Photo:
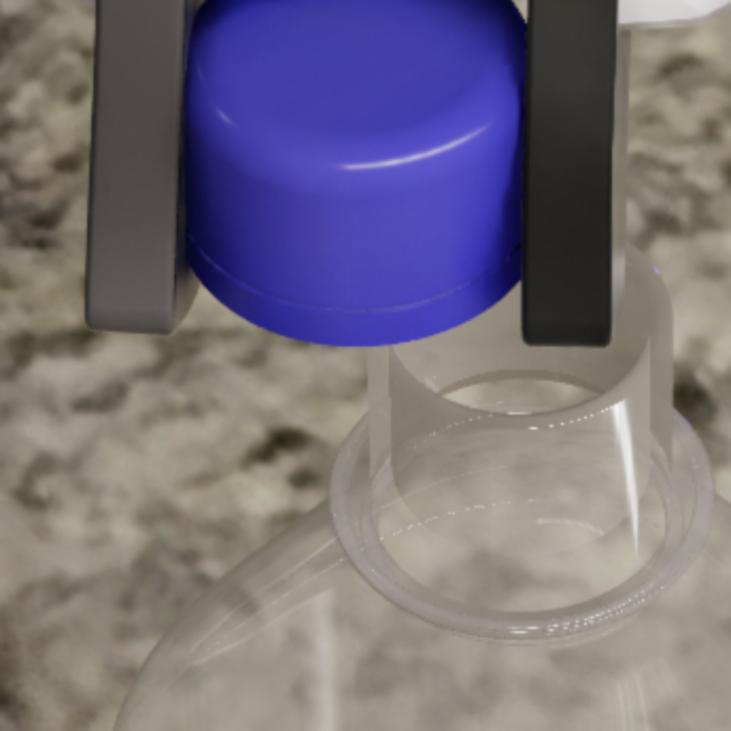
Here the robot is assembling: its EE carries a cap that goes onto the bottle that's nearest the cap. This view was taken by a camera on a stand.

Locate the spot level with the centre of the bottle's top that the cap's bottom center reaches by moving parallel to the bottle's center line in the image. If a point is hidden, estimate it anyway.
(365,302)

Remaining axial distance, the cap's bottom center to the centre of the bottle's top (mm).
9.8 mm

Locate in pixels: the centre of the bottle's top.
(519,318)

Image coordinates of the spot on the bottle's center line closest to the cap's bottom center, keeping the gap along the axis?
(518,233)

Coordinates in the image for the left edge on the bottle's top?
(363,322)

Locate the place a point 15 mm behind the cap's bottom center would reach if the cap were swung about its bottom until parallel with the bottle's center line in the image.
(358,84)

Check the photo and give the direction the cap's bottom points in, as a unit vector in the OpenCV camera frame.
[0.01, 0.69, 0.73]

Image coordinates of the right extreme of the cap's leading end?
(546,213)

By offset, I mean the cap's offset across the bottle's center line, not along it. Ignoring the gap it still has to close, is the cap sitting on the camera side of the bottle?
No

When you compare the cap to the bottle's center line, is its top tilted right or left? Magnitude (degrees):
0°

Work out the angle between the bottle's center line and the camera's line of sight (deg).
45°

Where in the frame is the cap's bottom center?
(362,218)
